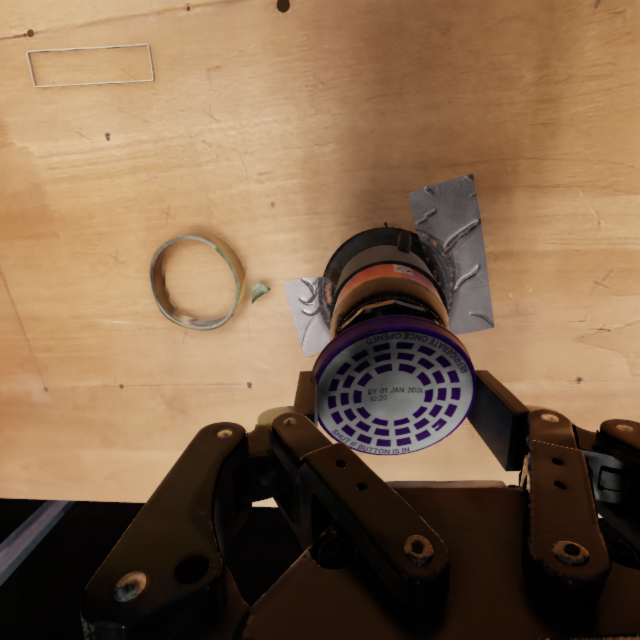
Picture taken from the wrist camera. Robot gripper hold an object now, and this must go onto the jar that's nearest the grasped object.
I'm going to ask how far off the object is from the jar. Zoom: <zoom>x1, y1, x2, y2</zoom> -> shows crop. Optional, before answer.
<zoom>190, 230, 500, 540</zoom>
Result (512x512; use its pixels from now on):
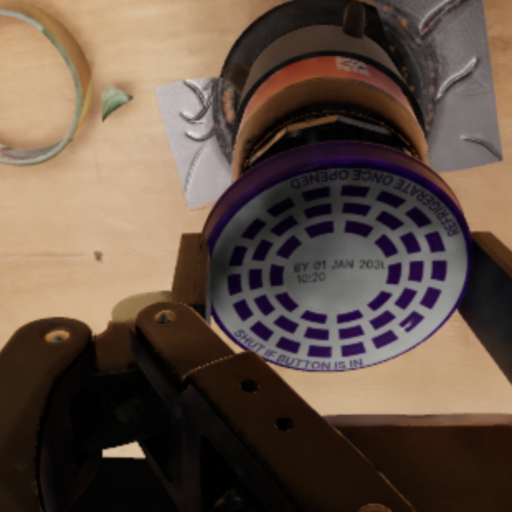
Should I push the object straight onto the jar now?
Not yet. Tilt the object's back end 5.7° left and 10.8° to the near side, pivoting on its leading end. Move the object 1.6 mm right and 7.1 mm to the far side. Then guide it straight on.
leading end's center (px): (330, 256)
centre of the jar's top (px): (332, 213)
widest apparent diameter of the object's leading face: 270 px
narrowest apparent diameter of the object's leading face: 210 px
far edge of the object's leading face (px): (338, 351)
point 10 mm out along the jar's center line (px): (334, 227)
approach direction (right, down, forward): [0.13, -0.33, 0.94]
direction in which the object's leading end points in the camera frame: [0.00, -0.49, 0.87]
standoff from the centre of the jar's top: 40.7 mm
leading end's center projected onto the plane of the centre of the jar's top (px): (325, 192)
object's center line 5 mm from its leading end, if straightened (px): (331, 266)
